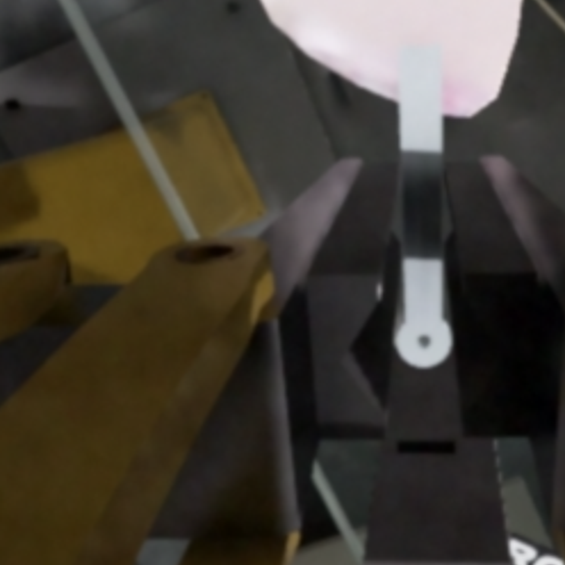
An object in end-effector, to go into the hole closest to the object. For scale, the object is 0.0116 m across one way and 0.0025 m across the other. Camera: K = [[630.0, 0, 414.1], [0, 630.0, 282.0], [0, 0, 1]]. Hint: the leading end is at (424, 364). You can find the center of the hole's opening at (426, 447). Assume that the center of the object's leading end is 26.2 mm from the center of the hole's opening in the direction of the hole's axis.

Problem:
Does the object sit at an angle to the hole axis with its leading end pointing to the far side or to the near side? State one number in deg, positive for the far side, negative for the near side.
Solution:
-8
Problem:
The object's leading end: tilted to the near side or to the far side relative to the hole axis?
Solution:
near side
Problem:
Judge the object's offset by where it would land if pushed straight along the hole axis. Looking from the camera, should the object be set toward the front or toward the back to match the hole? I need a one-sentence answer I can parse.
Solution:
It should be set toward the back.
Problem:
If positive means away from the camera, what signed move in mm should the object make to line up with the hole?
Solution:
+6.3 mm
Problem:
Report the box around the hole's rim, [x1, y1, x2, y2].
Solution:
[396, 440, 455, 453]
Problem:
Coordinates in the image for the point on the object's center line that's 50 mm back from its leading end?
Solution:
(421, 130)
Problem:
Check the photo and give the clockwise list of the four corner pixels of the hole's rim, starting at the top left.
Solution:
(397, 440), (455, 440), (455, 453), (396, 453)
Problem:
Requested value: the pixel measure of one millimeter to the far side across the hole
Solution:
2.5
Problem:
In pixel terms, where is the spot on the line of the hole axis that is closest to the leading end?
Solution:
(425, 351)
